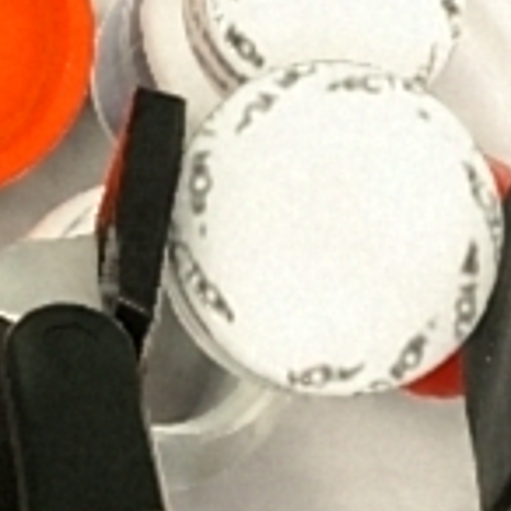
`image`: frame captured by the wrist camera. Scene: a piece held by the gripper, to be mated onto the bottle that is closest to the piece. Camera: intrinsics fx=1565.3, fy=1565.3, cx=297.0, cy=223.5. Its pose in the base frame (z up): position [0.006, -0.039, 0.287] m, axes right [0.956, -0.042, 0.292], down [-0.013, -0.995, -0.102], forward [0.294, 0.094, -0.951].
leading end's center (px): (310, 244)
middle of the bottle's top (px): (186, 328)
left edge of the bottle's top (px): (69, 327)
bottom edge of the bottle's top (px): (185, 446)
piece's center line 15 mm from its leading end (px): (336, 228)
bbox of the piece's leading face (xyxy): [158, 96, 457, 396]
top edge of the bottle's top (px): (187, 212)
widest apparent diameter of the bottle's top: 231 px
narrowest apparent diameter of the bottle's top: 223 px
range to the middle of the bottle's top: 21.0 cm
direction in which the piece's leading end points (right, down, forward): [-0.19, 0.13, 0.97]
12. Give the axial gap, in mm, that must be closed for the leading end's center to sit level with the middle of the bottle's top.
Hard to tell when looking along the axis: about 7 to 29 mm. A side view would help.
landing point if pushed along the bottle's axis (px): (268, 256)
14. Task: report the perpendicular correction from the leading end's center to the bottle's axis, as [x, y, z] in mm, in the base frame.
[-11.8, -9.4, 0.0]
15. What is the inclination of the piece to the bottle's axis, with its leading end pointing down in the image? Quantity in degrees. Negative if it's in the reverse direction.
2
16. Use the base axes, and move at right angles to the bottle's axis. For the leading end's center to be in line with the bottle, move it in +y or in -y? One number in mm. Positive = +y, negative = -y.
-9
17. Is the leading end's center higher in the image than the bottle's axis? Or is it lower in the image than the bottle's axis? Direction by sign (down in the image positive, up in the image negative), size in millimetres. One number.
-10
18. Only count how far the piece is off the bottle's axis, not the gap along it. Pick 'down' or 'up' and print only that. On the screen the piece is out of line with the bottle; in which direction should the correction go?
down
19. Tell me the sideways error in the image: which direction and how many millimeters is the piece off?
Right, 11 mm
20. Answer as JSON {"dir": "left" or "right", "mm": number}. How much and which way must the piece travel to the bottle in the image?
{"dir": "left", "mm": 11}
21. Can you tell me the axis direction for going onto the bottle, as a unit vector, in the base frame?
[0.00, 0.00, -1.00]
